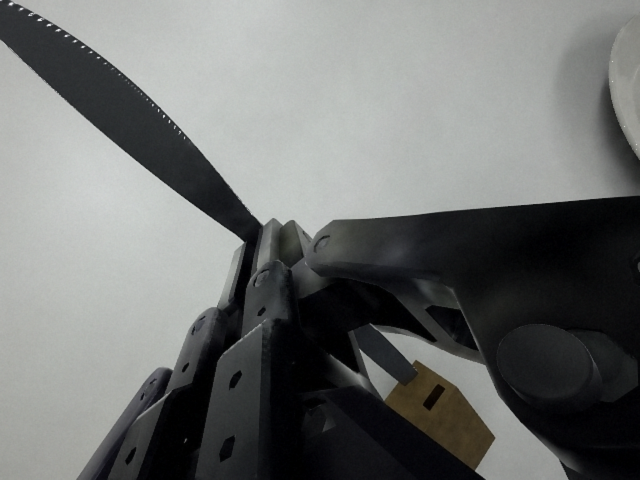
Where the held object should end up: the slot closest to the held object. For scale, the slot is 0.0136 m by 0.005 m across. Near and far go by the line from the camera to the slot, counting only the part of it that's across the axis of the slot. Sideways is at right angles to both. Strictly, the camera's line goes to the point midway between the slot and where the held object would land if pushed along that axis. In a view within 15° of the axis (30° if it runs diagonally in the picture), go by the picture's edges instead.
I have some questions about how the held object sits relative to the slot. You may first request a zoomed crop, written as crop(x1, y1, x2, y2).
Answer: crop(350, 310, 460, 420)
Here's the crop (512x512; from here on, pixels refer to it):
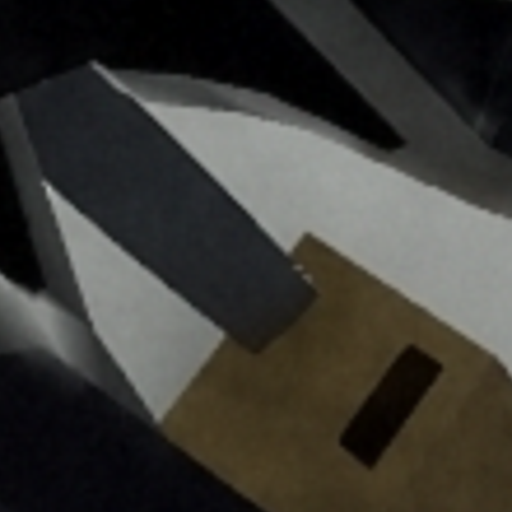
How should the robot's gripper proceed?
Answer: Tilt the held object's back end 5° to the right and 2° nearer to the camera, pivoting on its leading end. Twist it 15° anticlockwise, as seen from its back end. Shift the held object 2.8 mm to the right and 7.1 mm nearer to the camera. Then push it straight in.
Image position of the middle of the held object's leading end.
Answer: x=282, y=317
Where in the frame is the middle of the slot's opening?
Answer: x=390, y=404
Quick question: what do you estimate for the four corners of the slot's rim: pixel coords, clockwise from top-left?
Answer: x=408, y=340, x=445, y=366, x=370, y=470, x=335, y=441
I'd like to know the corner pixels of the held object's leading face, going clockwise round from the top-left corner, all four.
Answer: x=241, y=338, x=308, y=275, x=323, y=295, x=256, y=359
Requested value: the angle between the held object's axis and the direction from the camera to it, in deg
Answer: 41°
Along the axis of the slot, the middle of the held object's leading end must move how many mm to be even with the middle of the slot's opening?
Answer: 12.0 mm
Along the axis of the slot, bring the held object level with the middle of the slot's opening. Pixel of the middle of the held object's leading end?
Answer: x=331, y=373
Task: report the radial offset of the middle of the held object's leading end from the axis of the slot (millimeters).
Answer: 7.7 mm
